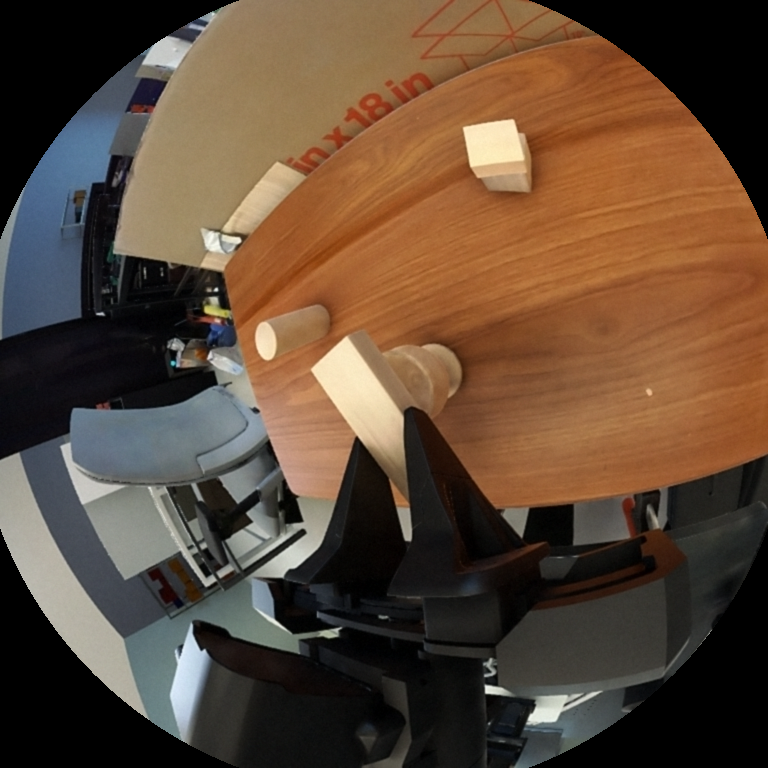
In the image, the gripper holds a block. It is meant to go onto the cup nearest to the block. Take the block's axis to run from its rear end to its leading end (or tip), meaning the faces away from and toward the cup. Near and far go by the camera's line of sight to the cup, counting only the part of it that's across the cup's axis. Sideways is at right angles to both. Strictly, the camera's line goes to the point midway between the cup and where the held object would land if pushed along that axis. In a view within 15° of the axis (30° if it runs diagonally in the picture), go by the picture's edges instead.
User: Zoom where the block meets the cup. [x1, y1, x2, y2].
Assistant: [270, 300, 550, 580]
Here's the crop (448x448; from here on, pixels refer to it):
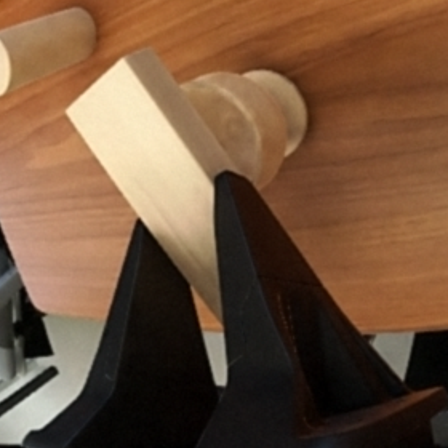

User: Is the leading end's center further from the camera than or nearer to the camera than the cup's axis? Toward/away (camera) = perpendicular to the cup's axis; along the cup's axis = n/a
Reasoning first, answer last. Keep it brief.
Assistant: Leading end at (206, 193), cup at (200, 148)
Gap along the axis ≈ 18.6 mm
Pushed straight on, it lands at (234, 174)
Its miss has a component of 15.5 px nearer to the camera
Scale that way ≈ 2.43 px/mm
Offset = 15.5 / 2.43 = 6.4 mm
=> nearer

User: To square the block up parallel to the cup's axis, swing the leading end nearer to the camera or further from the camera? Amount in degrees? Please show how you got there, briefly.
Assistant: Leading end at (206, 193)
10 mm back along its center line: (191, 210)
If it were straight, that would be at (188, 205)
The difference has a component of 0.2 px nearer to the camera
At about 2.69 px/mm, that's 0.2 / 2.69 = 0.1 mm
Its rear end leans asin(0.1 / 10) = 1° that way, so its leading end points further from the camera
=> 1° nearer
